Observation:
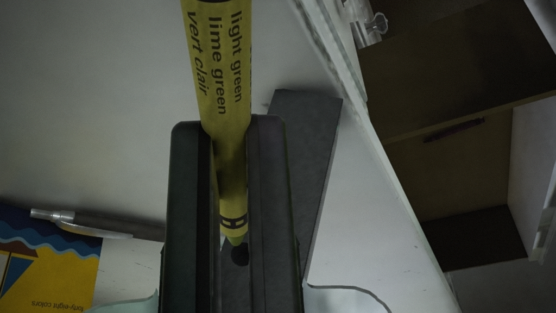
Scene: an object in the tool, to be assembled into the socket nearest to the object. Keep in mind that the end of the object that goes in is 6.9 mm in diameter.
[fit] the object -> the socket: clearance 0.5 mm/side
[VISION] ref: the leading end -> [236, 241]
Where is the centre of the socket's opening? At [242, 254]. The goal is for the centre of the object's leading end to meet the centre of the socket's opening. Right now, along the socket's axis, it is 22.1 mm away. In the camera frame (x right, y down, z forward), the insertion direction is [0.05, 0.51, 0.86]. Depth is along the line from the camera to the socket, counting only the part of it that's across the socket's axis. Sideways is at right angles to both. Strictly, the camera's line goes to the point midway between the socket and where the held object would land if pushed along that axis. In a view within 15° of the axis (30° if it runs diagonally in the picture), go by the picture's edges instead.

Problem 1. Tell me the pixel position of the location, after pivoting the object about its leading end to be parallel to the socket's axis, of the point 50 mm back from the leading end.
[195, 140]
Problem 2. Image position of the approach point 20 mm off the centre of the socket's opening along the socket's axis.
[234, 232]
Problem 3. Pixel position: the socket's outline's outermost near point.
[247, 265]
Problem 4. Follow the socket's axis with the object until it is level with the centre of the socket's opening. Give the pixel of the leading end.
[245, 264]
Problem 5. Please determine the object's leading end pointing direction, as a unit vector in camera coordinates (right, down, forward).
[-0.06, 0.53, 0.85]
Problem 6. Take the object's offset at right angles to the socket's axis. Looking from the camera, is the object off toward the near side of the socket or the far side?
Near side
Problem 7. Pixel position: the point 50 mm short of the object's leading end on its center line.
[227, 137]
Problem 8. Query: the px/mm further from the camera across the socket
3.0
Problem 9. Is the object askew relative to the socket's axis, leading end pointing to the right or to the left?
Left
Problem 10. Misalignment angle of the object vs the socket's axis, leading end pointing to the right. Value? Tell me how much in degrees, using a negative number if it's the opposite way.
-5.9
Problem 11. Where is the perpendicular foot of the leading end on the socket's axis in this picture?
[233, 229]
